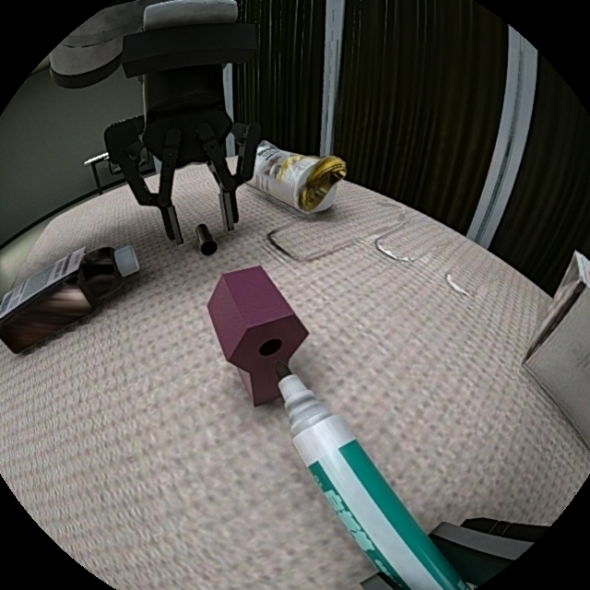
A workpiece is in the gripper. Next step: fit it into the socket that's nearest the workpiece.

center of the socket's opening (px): [270, 347]
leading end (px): [277, 361]
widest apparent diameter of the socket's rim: 25 px
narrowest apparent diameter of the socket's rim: 13 px
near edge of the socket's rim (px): [267, 341]
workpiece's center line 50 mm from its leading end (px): [358, 493]
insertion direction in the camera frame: [-0.47, -0.61, 0.64]
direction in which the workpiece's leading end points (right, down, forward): [-0.46, -0.60, 0.65]
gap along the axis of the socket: 4.8 mm
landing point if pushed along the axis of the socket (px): [271, 351]

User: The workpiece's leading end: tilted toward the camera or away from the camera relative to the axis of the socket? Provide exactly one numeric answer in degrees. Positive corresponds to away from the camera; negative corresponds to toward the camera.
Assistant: 1

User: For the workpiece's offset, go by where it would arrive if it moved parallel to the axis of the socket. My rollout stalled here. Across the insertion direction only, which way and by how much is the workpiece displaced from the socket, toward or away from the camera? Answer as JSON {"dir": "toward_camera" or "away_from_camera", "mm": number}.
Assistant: {"dir": "away_from_camera", "mm": 2.4}
